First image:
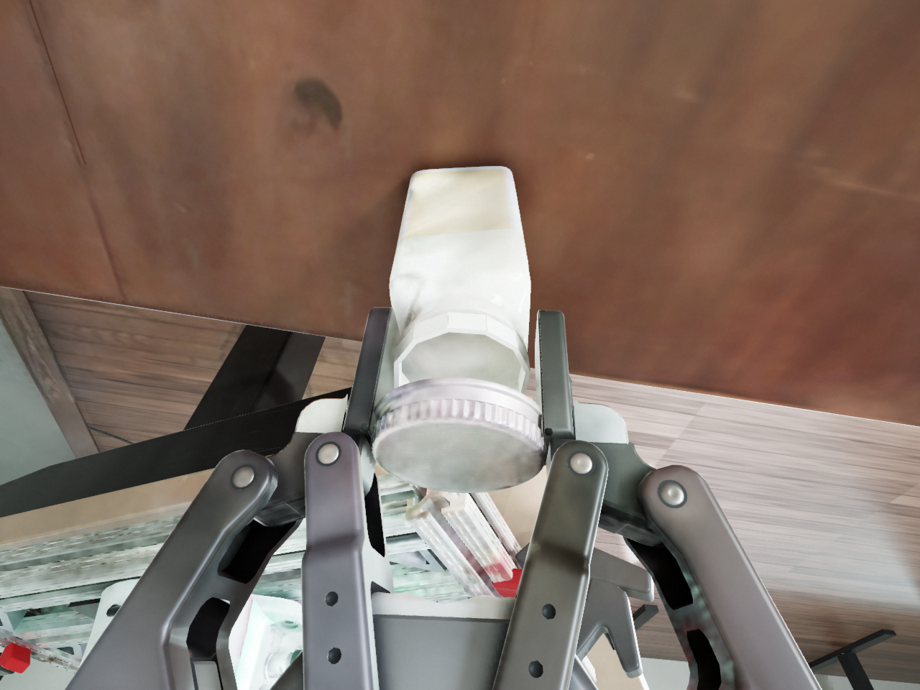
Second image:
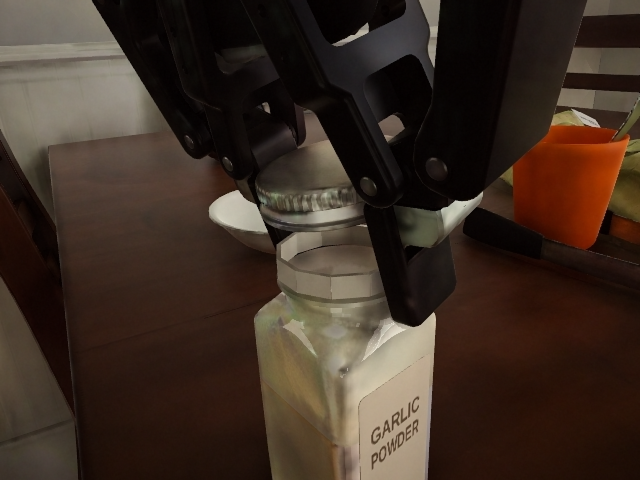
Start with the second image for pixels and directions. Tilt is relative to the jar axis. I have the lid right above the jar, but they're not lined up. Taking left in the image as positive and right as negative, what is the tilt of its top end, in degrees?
9°

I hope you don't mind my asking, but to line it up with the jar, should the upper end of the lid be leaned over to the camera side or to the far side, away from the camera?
Far side
